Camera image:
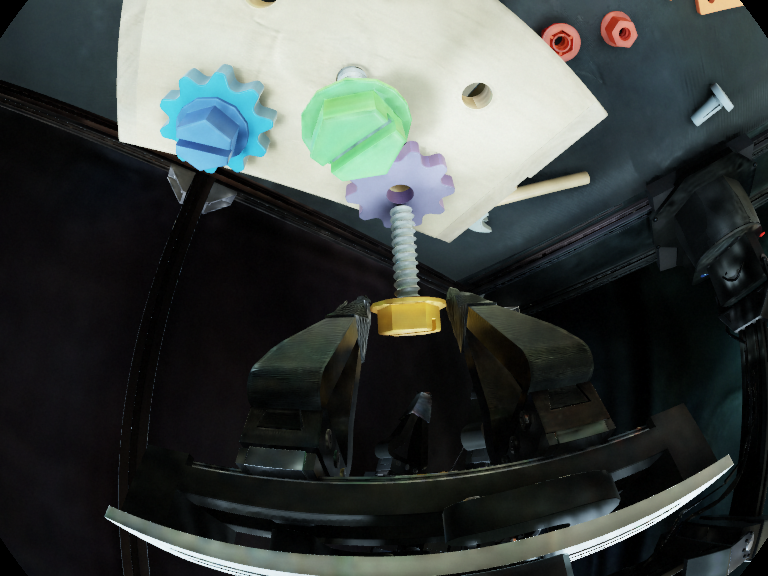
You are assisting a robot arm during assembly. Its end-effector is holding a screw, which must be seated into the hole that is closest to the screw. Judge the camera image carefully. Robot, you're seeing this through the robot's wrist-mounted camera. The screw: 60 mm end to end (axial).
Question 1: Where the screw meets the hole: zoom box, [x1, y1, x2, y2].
[300, 160, 460, 320]
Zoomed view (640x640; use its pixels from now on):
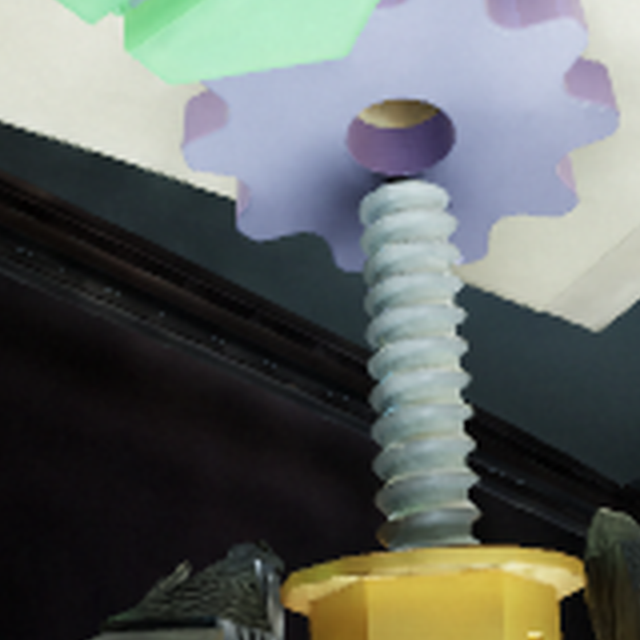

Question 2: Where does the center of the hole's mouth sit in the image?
(400, 138)

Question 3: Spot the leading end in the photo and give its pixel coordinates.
(403, 199)

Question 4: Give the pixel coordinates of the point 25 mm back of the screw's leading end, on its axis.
(417, 391)

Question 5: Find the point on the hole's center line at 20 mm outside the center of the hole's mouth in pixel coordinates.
(410, 263)

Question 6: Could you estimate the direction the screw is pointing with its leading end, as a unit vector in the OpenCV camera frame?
[-0.04, -0.97, 0.24]

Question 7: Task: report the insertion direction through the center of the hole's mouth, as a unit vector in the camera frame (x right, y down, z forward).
[-0.03, -0.88, 0.47]

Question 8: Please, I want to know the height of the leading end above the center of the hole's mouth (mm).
6

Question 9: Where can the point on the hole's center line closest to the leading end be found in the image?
(403, 174)

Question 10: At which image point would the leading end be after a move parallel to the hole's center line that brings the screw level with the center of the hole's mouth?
(400, 162)

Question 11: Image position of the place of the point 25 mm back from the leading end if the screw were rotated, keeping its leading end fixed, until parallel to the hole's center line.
(416, 366)

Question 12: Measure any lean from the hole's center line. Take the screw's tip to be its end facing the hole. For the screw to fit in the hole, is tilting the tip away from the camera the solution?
Yes

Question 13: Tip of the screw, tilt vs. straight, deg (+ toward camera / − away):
14.3°

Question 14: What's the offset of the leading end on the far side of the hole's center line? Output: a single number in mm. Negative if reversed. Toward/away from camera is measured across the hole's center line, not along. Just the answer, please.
4
